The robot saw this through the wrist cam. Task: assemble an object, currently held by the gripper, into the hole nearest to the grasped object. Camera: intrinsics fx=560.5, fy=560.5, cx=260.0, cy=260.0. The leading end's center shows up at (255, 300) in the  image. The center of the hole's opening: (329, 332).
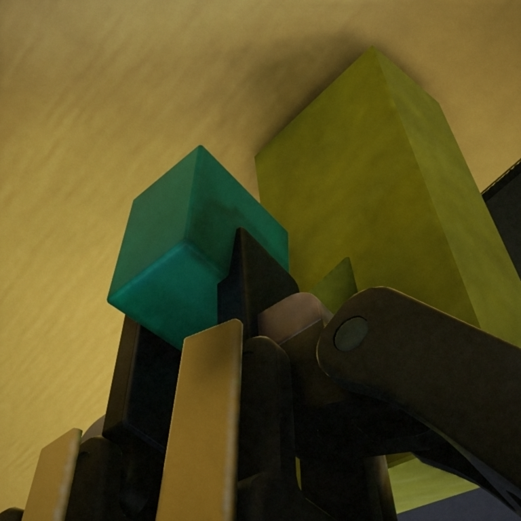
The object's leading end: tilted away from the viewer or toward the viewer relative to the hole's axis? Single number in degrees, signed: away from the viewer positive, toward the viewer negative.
+2
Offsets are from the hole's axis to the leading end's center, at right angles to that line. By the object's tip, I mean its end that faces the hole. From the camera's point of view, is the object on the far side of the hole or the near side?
The far side
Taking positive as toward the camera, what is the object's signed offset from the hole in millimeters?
-3 mm
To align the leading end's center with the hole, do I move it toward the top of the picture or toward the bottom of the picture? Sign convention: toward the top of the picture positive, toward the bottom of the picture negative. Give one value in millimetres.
-1
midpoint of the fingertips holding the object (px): (211, 294)
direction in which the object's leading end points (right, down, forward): [0.62, 0.55, 0.56]
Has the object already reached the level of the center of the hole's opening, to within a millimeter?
no
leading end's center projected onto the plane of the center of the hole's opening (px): (323, 327)
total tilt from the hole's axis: 14°
